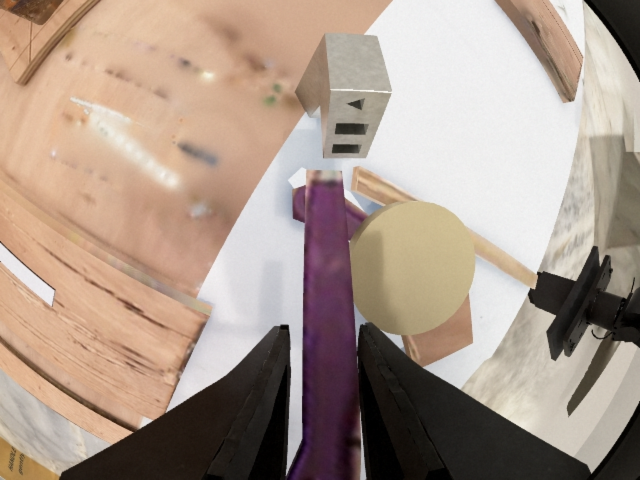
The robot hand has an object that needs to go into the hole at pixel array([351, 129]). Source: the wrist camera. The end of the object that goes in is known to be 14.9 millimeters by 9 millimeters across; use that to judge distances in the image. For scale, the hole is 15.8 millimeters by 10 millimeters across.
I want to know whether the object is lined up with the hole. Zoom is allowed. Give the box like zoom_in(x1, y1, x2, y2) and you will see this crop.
zoom_in(240, 40, 530, 330)
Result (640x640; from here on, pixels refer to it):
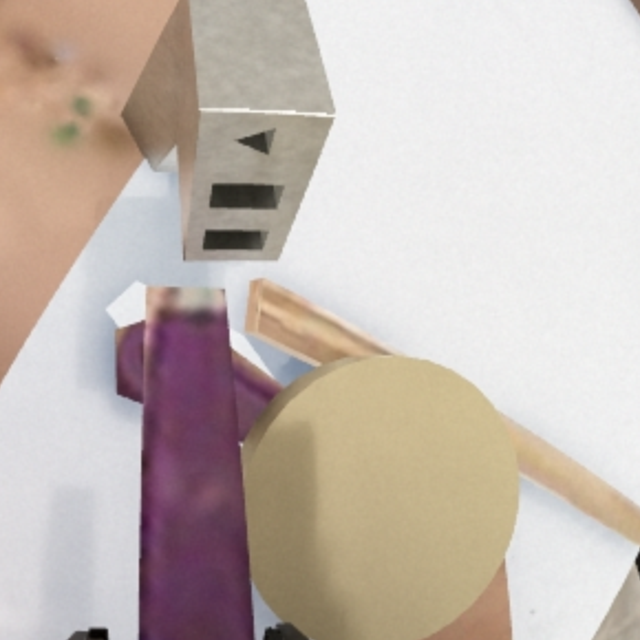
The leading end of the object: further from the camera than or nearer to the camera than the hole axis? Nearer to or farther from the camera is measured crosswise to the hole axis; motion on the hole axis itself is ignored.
Nearer
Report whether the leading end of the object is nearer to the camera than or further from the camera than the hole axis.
Nearer
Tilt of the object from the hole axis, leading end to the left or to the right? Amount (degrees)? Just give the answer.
Right, 1°
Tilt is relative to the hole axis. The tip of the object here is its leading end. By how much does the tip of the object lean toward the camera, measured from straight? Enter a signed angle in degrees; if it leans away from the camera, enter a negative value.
-4°
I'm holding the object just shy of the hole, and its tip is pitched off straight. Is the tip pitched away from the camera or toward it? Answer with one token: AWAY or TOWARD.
AWAY
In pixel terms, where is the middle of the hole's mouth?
[245, 196]
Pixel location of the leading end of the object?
[185, 297]
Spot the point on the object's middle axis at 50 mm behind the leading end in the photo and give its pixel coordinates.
[193, 581]
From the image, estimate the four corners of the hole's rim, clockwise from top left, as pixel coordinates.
[212, 183], [285, 184], [276, 209], [208, 208]
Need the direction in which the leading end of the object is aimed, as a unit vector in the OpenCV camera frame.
[-0.02, -0.96, 0.26]
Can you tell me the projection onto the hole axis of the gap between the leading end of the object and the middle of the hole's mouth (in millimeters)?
30.9 mm
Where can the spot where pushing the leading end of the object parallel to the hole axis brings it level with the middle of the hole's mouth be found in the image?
[177, 162]
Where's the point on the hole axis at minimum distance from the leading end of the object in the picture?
[259, 322]
